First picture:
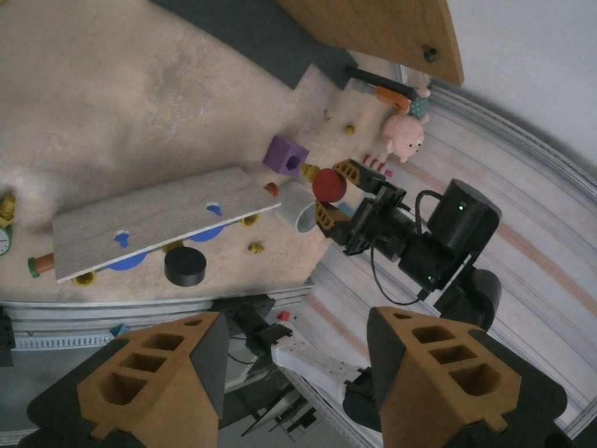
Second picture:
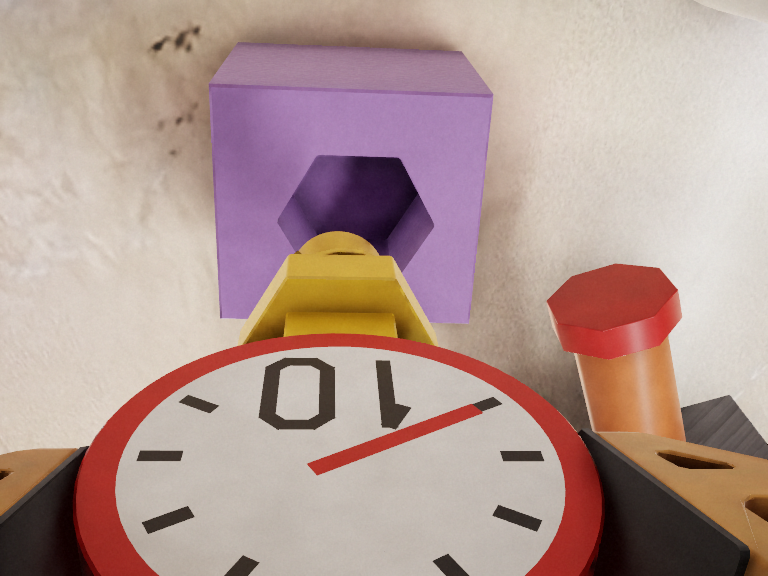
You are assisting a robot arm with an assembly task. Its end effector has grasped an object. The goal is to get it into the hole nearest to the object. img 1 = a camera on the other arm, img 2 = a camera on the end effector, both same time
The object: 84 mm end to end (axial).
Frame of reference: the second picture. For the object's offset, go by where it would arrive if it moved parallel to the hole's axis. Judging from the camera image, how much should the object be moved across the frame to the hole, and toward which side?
3 mm toward the right
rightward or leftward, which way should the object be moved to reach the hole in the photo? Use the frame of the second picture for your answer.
rightward
